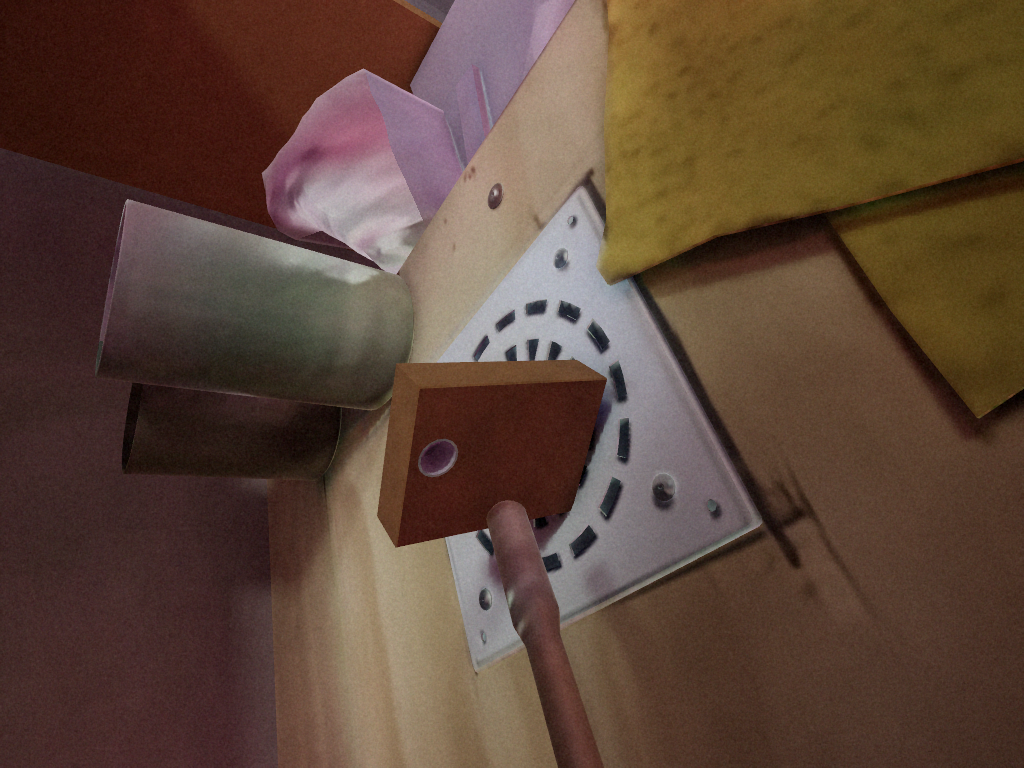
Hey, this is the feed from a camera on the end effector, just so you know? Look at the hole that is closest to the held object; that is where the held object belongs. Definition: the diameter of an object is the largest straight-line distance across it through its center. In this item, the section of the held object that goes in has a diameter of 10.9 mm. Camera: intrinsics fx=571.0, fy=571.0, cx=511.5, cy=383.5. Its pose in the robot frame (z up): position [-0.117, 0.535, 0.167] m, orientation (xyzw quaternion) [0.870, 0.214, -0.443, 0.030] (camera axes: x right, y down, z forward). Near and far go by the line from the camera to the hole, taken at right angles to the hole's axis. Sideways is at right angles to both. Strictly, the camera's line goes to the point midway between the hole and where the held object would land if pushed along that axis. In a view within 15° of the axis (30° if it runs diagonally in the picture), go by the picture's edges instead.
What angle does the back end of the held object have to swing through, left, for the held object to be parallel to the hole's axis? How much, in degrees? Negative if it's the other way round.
-18
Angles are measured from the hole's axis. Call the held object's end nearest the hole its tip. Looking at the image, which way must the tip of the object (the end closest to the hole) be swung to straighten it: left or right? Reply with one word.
left
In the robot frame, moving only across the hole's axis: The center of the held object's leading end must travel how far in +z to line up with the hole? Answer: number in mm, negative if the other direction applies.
8
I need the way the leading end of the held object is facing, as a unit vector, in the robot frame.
[-0.95, 0.17, -0.27]
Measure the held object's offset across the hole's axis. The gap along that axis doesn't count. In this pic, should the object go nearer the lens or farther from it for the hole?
Nearer
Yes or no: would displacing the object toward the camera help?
Yes
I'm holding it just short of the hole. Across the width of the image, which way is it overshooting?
To the right.
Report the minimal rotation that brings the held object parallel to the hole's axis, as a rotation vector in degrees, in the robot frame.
[0, 16, 10]
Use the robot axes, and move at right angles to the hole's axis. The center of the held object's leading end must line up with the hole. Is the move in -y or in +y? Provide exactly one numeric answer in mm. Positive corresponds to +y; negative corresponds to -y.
1
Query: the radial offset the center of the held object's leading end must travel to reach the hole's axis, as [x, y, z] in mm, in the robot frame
[0.0, 0.6, 7.5]
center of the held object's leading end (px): (505, 513)
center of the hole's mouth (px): (438, 458)
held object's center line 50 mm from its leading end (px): (556, 685)
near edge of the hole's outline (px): (428, 446)
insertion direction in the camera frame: [-0.52, -0.40, 0.76]
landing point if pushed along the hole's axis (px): (458, 461)
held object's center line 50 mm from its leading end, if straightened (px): (627, 651)
